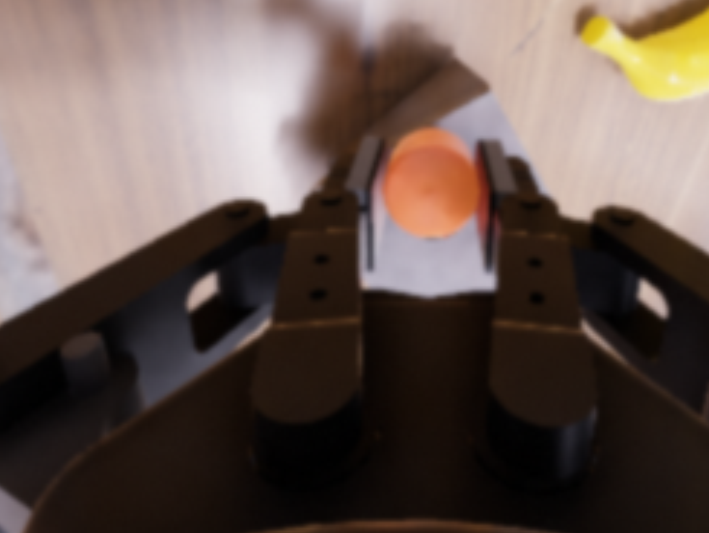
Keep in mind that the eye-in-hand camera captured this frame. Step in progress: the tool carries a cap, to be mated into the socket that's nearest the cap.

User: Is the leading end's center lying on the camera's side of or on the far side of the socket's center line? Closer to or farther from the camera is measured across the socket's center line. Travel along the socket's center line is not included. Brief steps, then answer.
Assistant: Leading end at (431, 170), socket at (431, 199)
Gap along the axis ≈ 8.7 mm
Pushed straight in, it lands at (433, 164)
Its miss has a component of 33.8 px towards the camera
Scale that way ≈ 2.92 px/mm
Offset = 33.8 / 2.92 = 11.6 mm
Answer: camera's side
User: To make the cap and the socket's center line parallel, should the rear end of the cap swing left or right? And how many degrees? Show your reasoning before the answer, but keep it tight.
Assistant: Leading end at (431, 170)
20 mm back along its center line: (431, 188)
If it were straight, that would be at (427, 187)
The difference has a component of 4.2 px right
At about 3.59 px/mm, that's 4.2 / 3.59 = 1.2 mm
Its rear end leans asin(1.2 / 20) = 3° that way, so its leading end points left
Answer: 3 deg left
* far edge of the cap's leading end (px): (421, 211)
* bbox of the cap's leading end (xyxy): [388, 128, 474, 212]
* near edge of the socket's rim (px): (441, 158)
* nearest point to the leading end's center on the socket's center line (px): (429, 206)
